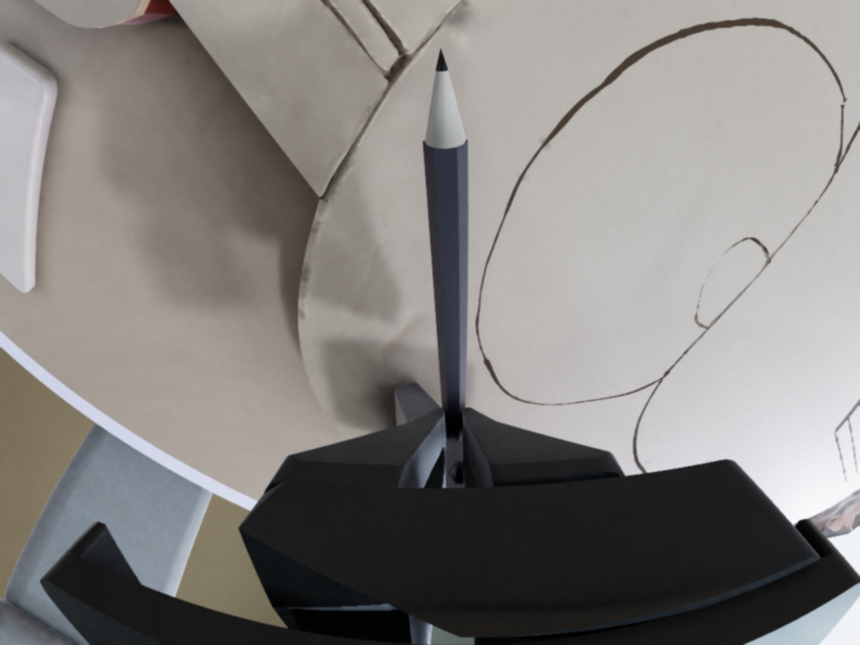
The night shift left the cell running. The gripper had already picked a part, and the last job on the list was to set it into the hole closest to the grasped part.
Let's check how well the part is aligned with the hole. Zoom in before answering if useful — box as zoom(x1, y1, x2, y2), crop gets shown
zoom(370, 340, 530, 500)
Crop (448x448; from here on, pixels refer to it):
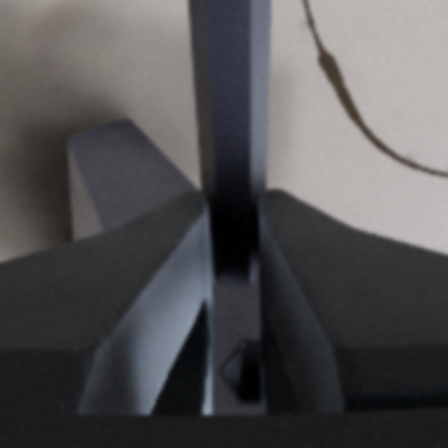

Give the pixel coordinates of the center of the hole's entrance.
(264, 371)

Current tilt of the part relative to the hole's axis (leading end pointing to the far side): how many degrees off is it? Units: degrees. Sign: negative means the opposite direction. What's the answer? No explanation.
13

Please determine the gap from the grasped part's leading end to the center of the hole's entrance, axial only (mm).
17.9

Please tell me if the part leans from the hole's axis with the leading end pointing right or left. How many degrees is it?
2° right

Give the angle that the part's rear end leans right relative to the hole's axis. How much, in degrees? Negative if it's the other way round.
-2

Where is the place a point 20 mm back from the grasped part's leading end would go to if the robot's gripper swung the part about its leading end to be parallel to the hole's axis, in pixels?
(245, 151)

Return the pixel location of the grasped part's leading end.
(235, 264)

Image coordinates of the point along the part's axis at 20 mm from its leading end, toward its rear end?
(233, 185)

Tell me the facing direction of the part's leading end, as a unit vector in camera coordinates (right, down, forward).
[0.06, 0.66, 0.75]

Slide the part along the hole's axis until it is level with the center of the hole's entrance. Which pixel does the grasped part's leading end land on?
(227, 346)

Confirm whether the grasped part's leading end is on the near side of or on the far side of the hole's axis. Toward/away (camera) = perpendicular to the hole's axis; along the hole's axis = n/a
Far side
